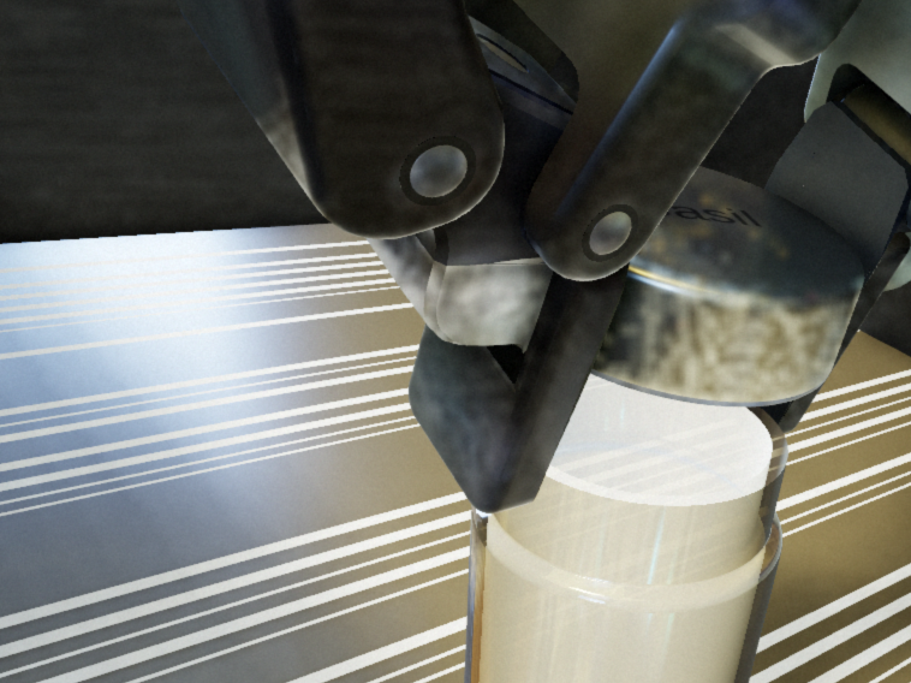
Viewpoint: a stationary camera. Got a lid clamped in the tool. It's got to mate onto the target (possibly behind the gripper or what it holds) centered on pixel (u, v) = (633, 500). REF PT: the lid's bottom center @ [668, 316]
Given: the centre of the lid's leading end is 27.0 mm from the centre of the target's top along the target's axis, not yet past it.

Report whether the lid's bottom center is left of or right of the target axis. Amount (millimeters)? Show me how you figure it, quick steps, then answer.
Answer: Bottom at [668, 316], target at [633, 500]
Gap along the axis ≈ 27.0 mm
Pushed straight on, it lands at [641, 493]
Its miss has a component of 6.9 px right
Scale that way ≈ 7.08 px/mm
Offset = 6.9 / 7.08 = 1.0 mm
=> 1.0 mm right
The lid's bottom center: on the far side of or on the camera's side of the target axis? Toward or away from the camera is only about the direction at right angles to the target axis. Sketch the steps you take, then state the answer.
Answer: Bottom at [668, 316], target at [633, 500]
Gap along the axis ≈ 27.0 mm
Pushed straight on, it lands at [641, 493]
Its miss has a component of 8.1 px away from the camera
Scale that way ≈ 3.7 px/mm
Offset = 8.1 / 3.7 = 2.2 mm
=> Far side
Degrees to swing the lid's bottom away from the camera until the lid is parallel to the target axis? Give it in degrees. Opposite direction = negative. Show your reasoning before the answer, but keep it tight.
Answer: If it were straight, the lid would be seen about 69° from end-on
It's seen about 66° from end-on
Its top leans 69 - 66 = 3° towards the camera, so its bottom points away from the camera
=> -3
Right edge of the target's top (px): [782, 522]
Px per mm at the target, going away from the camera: 3.8
